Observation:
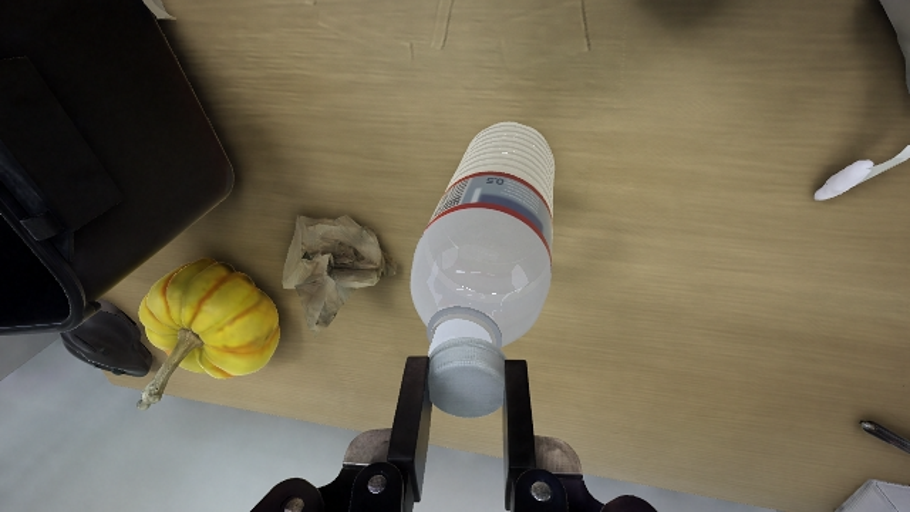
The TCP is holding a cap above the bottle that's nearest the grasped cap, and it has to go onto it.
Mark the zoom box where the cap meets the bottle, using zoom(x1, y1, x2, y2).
zoom(400, 300, 570, 470)
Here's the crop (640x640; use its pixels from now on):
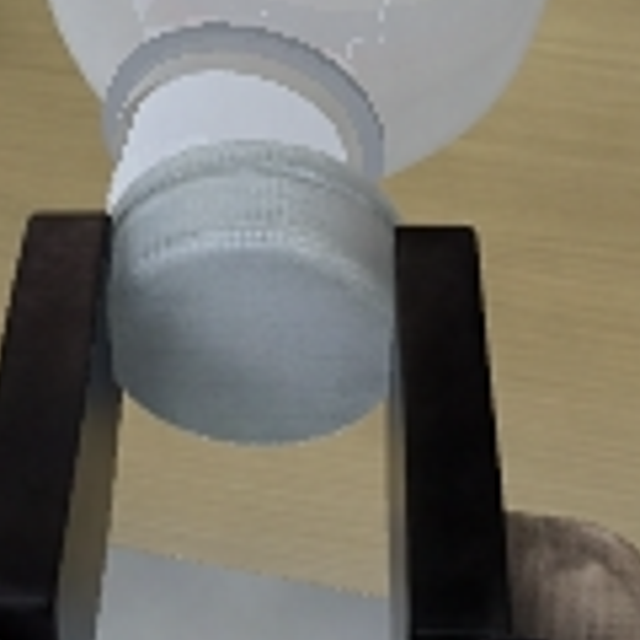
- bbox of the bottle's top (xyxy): [109, 136, 334, 302]
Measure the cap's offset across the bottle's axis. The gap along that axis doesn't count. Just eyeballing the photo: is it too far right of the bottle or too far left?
It's too far right.
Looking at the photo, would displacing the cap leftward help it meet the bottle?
Yes
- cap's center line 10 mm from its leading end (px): (252, 339)
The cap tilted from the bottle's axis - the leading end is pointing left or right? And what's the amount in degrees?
left, 7 deg
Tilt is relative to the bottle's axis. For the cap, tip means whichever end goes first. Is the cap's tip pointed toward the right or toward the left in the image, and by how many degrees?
Toward the left, 7°
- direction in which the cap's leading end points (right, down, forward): [0.07, -0.54, 0.84]
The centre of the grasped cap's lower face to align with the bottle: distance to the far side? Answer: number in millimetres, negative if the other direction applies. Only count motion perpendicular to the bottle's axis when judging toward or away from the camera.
+3.1
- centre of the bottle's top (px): (219, 222)
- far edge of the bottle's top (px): (202, 297)
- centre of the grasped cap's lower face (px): (257, 251)
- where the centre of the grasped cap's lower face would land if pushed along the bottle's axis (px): (266, 212)
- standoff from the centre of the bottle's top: 4.8 mm
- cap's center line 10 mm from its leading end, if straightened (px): (237, 339)
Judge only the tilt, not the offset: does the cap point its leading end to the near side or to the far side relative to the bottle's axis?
far side
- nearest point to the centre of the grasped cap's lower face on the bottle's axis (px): (209, 261)
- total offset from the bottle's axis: 5.1 mm
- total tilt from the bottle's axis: 8 deg
